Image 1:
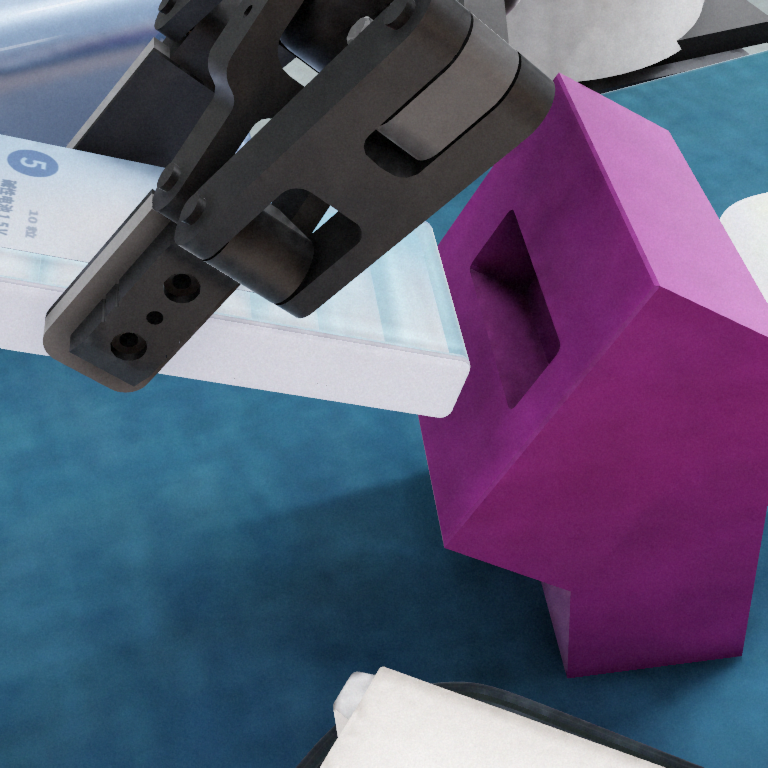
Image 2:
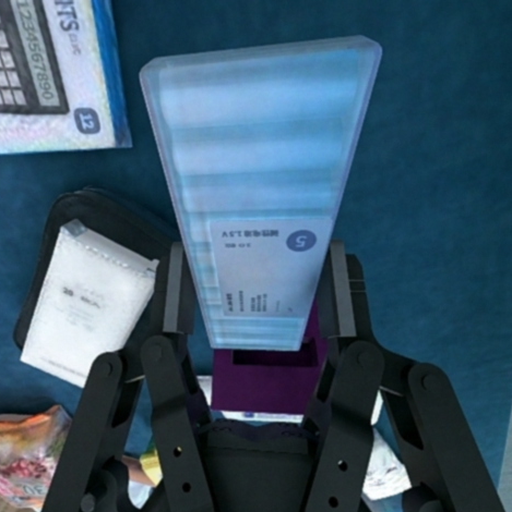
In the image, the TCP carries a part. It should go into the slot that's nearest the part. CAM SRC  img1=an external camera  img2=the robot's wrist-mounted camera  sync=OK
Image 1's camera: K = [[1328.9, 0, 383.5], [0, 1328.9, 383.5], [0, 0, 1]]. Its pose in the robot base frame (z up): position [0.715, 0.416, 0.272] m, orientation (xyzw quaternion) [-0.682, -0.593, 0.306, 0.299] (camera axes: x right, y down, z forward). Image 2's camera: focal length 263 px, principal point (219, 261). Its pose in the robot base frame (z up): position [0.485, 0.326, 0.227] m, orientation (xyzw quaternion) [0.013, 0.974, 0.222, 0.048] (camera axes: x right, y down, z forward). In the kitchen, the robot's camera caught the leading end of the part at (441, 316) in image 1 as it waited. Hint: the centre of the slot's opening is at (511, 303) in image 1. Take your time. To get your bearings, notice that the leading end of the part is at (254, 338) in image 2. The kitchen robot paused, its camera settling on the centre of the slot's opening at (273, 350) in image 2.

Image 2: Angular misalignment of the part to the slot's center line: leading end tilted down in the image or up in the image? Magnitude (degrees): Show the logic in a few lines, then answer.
Leading end at (254, 338)
50 mm back along its center line: (254, 292)
If it were straight, that would be at (256, 312)
The difference has a component of 21.1 px up in the image
At about 1.95 px/mm, that's 21.1 / 1.95 = 10.8 mm
Its back end leans asin(10.8 / 50) = 12° that way, so its leading end points down in the image
Answer: 12 deg down
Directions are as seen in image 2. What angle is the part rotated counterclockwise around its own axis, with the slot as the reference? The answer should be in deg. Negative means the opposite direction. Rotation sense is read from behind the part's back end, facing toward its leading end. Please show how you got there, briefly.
Across its leading end, its midline runs from (212, 337) to (297, 340)
Matched to the slot, that would run from (212, 338) to (297, 339)
So it's rolled about 1° clockwise
Answer: -1
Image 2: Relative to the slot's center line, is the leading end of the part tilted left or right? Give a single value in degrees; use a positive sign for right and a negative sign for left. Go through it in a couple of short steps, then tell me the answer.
Leading end at (254, 338)
50 mm back along its center line: (254, 292)
If it were straight, that would be at (256, 312)
The difference has a component of 1.2 px left
At about 2.08 px/mm, that's 1.2 / 2.08 = 0.6 mm
Its back end leans asin(0.6 / 50) = 1° that way, so its leading end points right
Answer: 1
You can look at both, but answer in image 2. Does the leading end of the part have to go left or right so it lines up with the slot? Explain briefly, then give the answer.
Leading end at (254, 338), slot at (273, 350)
Gap along the axis ≈ 20.1 mm
Pushed straight in, it lands at (253, 345)
Its miss has a component of 19.8 px left
Scale that way ≈ 1.45 px/mm
Offset = 19.8 / 1.45 = 13.7 mm
Answer: Right
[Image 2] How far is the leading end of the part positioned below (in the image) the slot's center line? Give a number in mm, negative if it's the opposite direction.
-3.4
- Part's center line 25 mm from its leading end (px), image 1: (334, 295)
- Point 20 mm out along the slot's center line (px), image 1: (439, 272)
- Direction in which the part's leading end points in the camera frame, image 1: [0.94, 0.16, 0.29]
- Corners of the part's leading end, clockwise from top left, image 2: (213, 327), (296, 328), (299, 351), (211, 349)
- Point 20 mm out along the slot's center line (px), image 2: (276, 343)
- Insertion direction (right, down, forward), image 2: [0.09, 0.50, 0.86]
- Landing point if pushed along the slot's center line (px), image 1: (515, 347)
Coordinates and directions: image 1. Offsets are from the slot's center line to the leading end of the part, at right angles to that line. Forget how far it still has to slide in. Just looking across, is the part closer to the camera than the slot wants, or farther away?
closer
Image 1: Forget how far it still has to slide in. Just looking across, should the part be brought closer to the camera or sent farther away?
farther away
